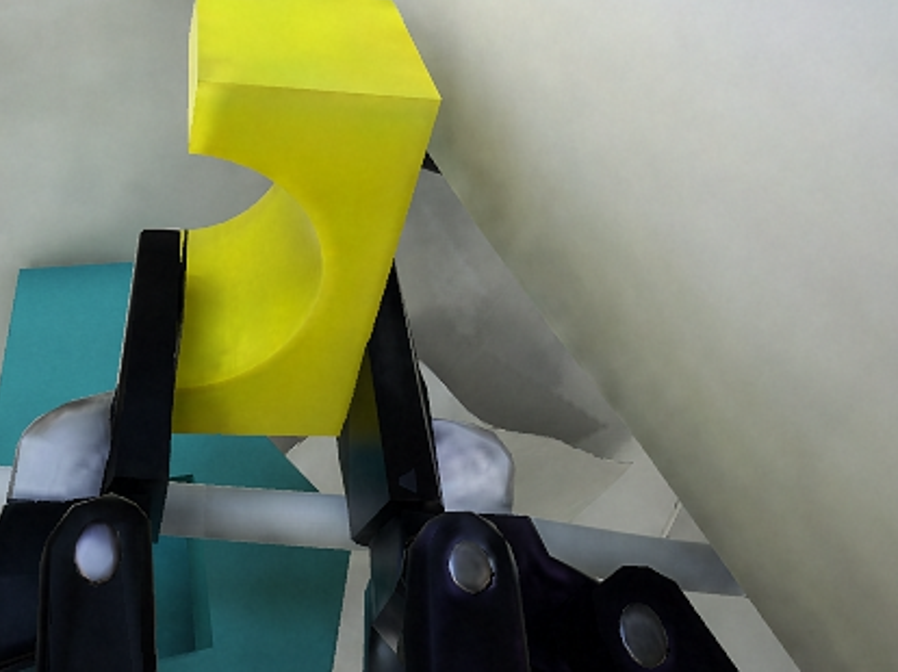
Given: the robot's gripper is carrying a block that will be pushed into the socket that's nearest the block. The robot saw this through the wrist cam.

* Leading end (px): [249, 348]
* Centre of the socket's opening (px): [133, 565]
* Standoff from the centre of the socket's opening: 65 mm
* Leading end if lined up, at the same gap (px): [161, 347]
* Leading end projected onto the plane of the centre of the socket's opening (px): [205, 562]
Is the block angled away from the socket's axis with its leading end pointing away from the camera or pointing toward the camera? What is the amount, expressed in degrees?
0 deg
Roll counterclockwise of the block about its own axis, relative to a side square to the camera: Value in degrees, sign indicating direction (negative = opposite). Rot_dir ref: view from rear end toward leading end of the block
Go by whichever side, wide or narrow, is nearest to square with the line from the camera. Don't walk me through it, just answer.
13
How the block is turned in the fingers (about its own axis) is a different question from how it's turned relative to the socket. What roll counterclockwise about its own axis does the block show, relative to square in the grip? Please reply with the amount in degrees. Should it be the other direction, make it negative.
0
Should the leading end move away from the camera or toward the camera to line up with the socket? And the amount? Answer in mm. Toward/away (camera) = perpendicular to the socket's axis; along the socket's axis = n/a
3 mm toward
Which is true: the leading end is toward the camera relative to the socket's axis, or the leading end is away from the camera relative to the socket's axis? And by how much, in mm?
3 mm away
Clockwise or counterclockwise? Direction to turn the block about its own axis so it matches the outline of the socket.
Counterclockwise
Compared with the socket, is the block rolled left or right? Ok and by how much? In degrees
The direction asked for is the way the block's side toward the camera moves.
11 deg left
